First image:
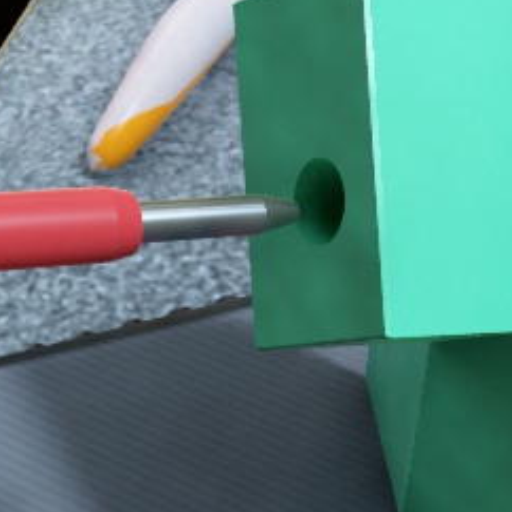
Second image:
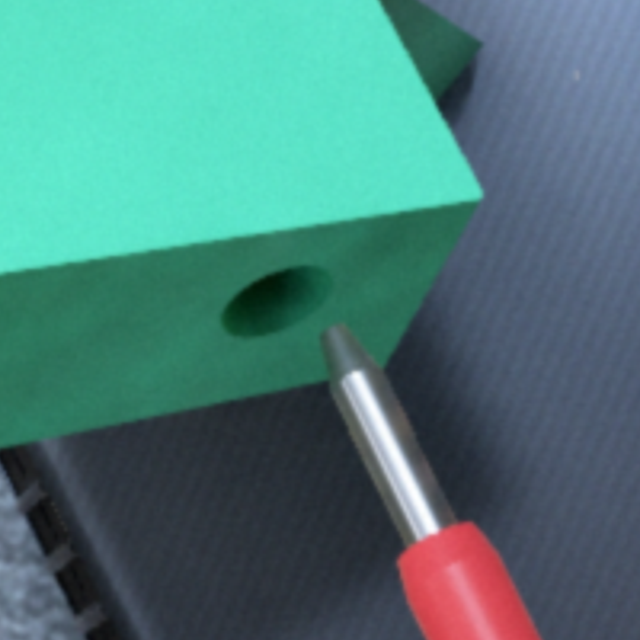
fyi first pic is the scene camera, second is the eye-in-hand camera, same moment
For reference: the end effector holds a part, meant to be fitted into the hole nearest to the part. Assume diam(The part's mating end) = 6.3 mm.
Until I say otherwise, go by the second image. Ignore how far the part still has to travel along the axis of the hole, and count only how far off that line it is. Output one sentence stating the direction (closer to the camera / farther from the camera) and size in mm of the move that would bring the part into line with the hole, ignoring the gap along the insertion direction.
Move it 2 mm farther from the camera.
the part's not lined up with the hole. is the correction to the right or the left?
to the left
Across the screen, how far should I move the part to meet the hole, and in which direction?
2 mm to the left
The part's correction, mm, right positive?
-2 mm
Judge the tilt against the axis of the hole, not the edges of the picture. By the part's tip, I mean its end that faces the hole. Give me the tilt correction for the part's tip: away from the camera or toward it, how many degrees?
Away from the camera, 5°
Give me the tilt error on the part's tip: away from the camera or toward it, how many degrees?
Toward the camera, 5°
